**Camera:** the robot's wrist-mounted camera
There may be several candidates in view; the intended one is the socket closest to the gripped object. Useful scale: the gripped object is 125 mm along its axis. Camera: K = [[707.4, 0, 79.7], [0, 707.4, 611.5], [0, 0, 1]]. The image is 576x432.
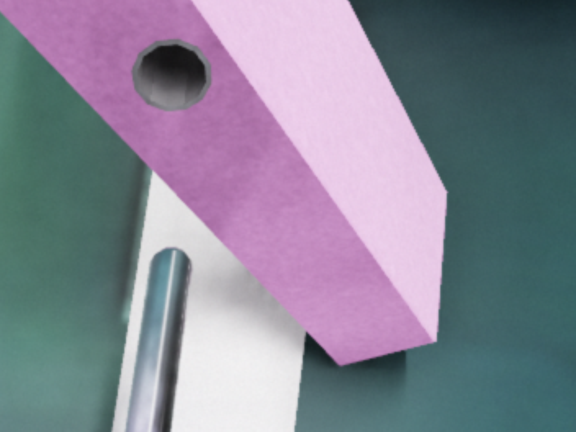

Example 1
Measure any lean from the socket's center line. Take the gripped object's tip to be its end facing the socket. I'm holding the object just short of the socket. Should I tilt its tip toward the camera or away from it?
Toward the camera.

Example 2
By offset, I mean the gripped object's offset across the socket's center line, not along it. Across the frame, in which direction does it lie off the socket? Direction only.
right

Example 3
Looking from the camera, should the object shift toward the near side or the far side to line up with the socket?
Near side
